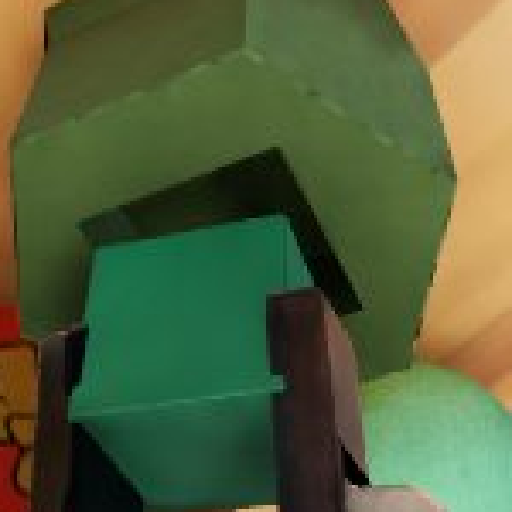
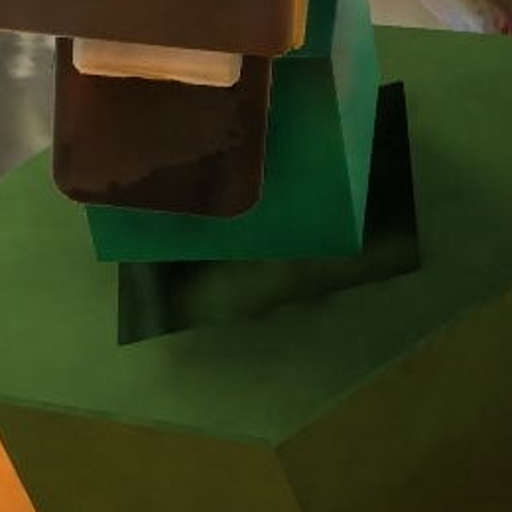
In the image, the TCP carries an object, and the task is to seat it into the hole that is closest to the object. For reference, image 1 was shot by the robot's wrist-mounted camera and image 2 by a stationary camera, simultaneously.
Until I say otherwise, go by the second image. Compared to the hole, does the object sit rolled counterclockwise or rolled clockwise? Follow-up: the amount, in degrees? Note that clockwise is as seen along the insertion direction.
7.9° clockwise
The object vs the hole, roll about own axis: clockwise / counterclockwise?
clockwise
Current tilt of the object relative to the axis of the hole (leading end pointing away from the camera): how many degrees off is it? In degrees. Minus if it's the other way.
+7.1
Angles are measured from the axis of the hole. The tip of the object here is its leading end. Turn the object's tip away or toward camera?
toward
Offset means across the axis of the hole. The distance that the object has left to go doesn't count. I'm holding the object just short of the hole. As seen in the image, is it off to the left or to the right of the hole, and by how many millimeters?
To the left, 0.7 mm
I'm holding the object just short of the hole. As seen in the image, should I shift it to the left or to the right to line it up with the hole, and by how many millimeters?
To the right, 0.7 mm
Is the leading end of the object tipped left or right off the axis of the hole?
left
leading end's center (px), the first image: [218, 290]
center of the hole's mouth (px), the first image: [222, 267]
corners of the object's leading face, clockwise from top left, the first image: [94, 247], [284, 211], [334, 330], [163, 356]
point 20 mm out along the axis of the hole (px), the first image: [217, 355]
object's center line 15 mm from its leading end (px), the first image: [214, 372]
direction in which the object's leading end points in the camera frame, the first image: [0.07, -0.73, 0.68]
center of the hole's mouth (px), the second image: [264, 209]
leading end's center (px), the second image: [241, 169]
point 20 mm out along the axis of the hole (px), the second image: [209, 74]
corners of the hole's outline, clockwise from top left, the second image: [121, 154], [403, 79], [420, 270], [116, 347]
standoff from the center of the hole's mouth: 6.4 mm
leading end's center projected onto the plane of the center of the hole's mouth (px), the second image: [258, 211]
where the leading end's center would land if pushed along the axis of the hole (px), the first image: [220, 264]
